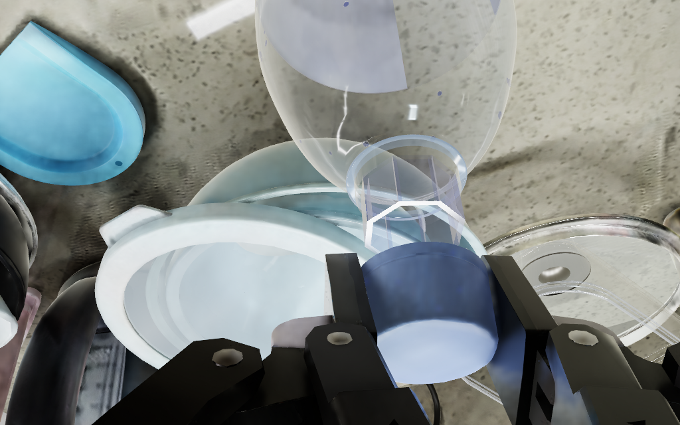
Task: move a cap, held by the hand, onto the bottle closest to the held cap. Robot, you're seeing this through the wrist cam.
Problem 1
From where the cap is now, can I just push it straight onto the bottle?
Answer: Yes. It's lined up and straight, so push it straight on.

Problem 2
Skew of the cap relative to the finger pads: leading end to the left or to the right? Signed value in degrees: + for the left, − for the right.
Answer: -1

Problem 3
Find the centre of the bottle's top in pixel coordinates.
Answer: (414, 233)

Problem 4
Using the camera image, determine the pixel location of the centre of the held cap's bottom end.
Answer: (420, 281)

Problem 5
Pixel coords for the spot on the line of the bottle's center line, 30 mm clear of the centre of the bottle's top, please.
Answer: (430, 343)

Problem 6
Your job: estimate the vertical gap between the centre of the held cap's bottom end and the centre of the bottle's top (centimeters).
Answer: 1.39 cm

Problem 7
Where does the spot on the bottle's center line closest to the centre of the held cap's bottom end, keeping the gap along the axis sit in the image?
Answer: (421, 281)

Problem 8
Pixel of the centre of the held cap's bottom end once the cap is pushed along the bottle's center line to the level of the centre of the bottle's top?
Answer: (413, 233)

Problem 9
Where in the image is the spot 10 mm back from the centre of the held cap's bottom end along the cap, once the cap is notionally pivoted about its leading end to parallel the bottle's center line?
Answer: (425, 318)
